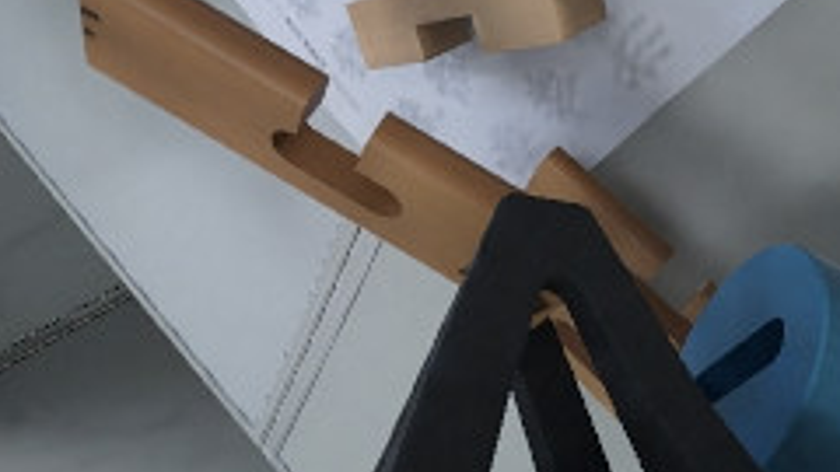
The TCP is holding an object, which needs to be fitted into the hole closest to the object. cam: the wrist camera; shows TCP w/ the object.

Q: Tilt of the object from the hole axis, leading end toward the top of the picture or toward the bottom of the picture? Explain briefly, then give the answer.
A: Leading end at x=566, y=286
50 mm back along its center line: x=313, y=136
If it were straight, that would be at x=303, y=152
The difference has a component of 19.1 px toward the top of the picture
At about 5.96 px/mm, that's 19.1 / 5.96 = 3.2 mm
Its back end leans asin(3.2 / 50) = 4° that way, so its leading end points toward the bottom of the picture
=> down
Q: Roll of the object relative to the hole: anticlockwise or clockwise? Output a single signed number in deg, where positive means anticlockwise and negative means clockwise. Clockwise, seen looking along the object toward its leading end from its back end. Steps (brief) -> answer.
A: Across its leading end, its midline runs from x=558, y=307 to x=574, y=267
Matched to the hole, that would run from x=560, y=305 to x=573, y=268
So it's rolled about 8° clockwise
=> -8
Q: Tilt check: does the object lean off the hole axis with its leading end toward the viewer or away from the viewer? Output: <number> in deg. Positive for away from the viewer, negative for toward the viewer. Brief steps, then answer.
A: If it were straight, the object would be seen about 77° from end-on
It's seen about 78° from end-on
Its back end leans 78 - 77 = 1° away from the viewer, so its leading end points toward the viewer
=> -1
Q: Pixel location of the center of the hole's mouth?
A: x=732, y=369
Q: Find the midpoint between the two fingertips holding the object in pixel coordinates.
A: x=519, y=244
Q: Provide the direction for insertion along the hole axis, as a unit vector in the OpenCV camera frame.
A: [0.89, 0.46, 0.03]
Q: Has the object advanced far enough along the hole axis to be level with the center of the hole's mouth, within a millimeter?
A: no
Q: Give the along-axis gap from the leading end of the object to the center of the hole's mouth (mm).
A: 31.9
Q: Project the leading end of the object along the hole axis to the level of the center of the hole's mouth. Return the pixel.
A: x=731, y=371
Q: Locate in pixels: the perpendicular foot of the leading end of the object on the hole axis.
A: x=567, y=285
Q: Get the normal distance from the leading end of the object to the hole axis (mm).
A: 0.3
